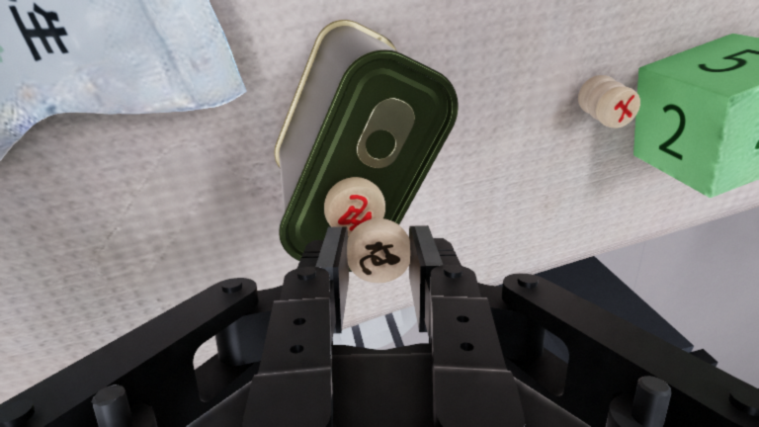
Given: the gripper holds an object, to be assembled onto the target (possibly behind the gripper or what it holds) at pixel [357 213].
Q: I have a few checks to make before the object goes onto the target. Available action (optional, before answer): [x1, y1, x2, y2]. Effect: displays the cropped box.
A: [290, 160, 430, 300]
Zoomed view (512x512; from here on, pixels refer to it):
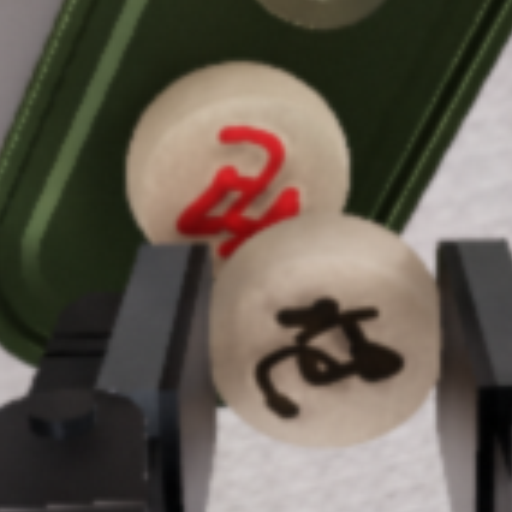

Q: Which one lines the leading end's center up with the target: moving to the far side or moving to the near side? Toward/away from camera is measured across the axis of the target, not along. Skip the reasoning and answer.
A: Near side

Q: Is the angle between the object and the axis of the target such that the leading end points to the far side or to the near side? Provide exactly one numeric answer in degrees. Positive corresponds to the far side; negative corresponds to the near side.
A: 5

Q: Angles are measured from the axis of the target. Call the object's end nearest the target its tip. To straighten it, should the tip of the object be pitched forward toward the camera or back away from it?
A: The tip should be pitched forward toward the camera.

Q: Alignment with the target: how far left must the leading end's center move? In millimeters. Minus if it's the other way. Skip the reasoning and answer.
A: 3.5

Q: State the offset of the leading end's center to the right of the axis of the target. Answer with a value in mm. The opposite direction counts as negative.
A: 3.5

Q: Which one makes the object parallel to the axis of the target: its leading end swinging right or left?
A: Left

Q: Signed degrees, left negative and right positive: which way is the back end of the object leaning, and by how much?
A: -11°

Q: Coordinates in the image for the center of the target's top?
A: [246, 195]

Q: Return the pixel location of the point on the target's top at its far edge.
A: [279, 277]

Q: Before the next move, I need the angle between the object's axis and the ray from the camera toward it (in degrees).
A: 33

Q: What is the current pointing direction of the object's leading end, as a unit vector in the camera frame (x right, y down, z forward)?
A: [-0.02, -0.49, 0.87]

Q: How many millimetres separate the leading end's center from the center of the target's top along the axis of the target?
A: 12.9 mm

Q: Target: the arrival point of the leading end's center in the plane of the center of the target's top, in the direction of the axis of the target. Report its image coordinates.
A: [298, 241]

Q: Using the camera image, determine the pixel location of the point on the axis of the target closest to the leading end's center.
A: [270, 258]
